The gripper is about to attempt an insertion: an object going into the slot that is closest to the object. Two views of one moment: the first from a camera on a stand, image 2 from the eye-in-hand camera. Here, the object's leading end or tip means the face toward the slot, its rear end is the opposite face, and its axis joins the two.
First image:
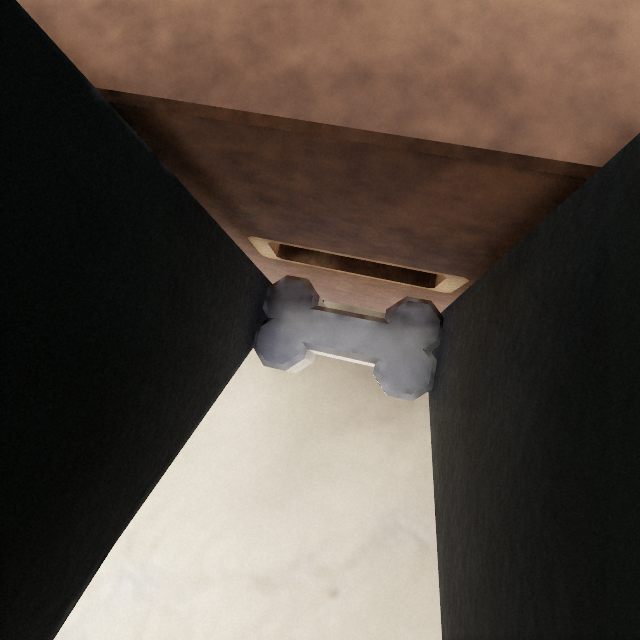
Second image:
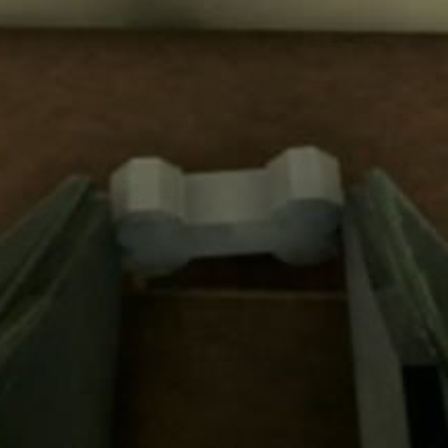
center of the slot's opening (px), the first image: (354, 266)
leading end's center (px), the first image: (357, 293)
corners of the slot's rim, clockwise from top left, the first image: (266, 241), (448, 276), (433, 289), (277, 258)
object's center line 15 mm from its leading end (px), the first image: (339, 371)
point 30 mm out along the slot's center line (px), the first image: (320, 421)
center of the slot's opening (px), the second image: (243, 259)
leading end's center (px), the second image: (230, 243)
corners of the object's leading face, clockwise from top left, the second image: (133, 221), (323, 207), (331, 266), (132, 281)
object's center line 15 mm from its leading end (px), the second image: (225, 188)
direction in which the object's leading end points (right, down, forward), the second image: [0.02, 0.66, 0.75]
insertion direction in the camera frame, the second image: [0.02, 0.71, 0.71]
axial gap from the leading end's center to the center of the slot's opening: 5 mm
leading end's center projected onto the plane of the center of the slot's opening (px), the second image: (232, 262)
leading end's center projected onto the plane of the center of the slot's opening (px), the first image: (363, 267)
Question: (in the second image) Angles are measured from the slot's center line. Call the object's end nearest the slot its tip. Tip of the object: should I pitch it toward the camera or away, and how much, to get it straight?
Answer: Toward, 4°
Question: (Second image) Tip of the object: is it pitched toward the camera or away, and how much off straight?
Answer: Away, 4°
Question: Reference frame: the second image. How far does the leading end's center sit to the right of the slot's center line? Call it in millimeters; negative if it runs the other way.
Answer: -2
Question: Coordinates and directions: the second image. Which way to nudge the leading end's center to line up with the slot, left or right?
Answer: right
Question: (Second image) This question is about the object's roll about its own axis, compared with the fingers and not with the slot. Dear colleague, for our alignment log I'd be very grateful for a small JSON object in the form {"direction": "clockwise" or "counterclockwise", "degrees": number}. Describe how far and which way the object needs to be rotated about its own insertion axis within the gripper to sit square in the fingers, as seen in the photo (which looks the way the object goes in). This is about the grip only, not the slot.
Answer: {"direction": "clockwise", "degrees": 2}
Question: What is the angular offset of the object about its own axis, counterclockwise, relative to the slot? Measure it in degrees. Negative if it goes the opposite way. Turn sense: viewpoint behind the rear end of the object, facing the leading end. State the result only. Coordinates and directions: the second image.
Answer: 6
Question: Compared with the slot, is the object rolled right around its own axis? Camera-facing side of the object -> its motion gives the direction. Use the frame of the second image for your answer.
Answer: yes
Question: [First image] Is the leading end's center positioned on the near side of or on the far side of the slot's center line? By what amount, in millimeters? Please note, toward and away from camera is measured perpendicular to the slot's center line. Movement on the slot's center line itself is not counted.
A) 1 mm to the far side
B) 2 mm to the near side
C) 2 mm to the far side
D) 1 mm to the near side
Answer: D
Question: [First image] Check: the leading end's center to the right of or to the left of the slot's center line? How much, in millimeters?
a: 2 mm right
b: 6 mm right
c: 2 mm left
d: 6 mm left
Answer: a
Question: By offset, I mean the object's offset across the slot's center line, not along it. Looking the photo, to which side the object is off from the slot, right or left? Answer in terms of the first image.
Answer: Right
